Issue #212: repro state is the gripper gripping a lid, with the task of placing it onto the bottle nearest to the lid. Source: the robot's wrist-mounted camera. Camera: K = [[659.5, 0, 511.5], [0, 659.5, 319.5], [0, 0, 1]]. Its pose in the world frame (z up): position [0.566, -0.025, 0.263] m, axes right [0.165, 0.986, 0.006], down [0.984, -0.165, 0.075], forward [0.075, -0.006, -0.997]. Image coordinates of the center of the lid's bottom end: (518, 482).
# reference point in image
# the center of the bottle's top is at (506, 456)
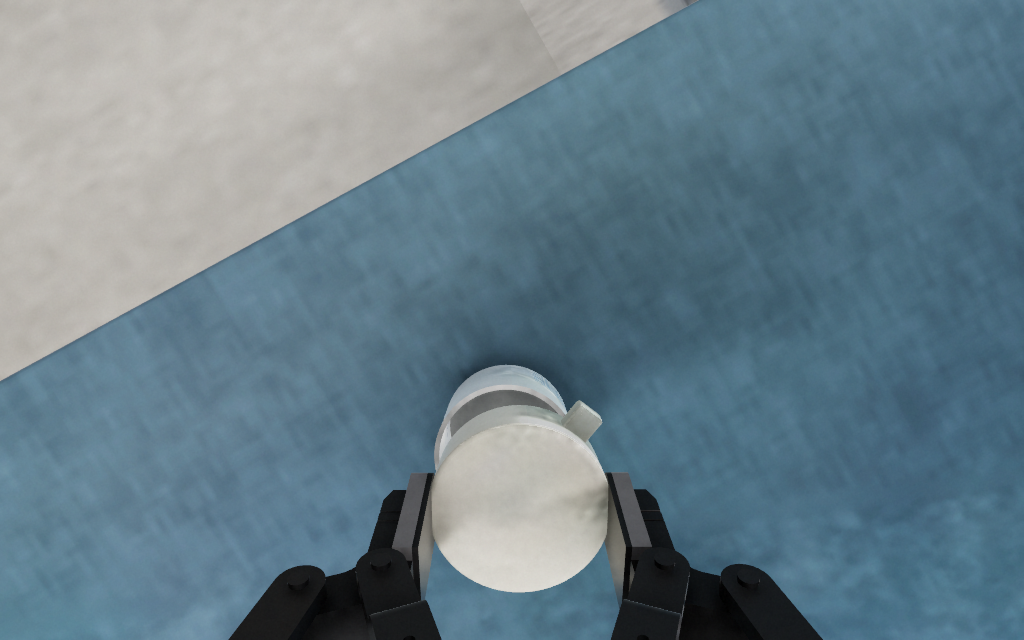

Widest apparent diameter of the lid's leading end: 164 px
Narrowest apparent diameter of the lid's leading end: 151 px
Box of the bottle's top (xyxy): [433, 384, 578, 526]
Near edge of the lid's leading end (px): (517, 404)
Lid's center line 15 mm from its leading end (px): (519, 505)
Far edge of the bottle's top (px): (508, 526)
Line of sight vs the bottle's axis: 15.9°
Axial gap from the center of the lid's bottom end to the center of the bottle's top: 8.7 mm
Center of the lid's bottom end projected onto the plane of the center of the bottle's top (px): (518, 474)
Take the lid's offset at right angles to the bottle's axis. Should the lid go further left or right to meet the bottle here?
left
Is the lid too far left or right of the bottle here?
right
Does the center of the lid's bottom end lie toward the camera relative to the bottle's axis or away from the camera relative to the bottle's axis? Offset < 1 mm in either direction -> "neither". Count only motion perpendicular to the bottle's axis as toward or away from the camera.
Away
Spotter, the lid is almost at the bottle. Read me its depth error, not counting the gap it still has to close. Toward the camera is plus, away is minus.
-6.4 mm
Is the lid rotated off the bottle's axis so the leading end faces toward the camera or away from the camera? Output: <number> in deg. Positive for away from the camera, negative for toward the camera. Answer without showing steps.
-7.7
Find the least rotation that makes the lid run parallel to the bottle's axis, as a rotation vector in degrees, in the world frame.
[-1, -8, 0]
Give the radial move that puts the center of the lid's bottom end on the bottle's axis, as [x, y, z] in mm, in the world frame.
[-6.9, -2.9, 0.0]
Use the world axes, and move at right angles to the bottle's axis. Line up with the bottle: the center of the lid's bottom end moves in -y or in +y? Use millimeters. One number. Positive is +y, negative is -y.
-2.9
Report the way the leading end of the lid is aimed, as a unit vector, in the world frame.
[-0.13, 0.02, -0.99]
